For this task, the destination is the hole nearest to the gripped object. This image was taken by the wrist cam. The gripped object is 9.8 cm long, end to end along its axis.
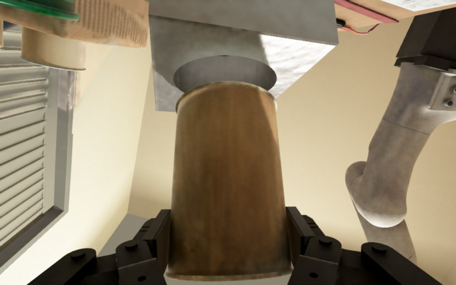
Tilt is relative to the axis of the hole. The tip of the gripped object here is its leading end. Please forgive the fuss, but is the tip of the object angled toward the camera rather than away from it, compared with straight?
No

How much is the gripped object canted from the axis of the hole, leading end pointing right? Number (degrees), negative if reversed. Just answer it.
-1.0

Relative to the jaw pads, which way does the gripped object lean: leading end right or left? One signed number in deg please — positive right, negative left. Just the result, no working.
-0.7

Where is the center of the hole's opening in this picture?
(225, 82)

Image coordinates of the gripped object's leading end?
(226, 109)

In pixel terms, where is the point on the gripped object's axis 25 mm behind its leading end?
(227, 144)

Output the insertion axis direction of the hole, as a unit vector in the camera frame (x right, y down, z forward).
[-0.01, -0.98, 0.21]

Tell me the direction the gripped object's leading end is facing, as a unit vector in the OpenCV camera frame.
[-0.03, -0.93, 0.36]

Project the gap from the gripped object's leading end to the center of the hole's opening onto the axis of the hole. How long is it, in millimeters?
16.6 mm

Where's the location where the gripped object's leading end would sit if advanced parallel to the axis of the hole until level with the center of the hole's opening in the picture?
(226, 86)

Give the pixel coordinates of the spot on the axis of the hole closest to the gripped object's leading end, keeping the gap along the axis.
(225, 106)
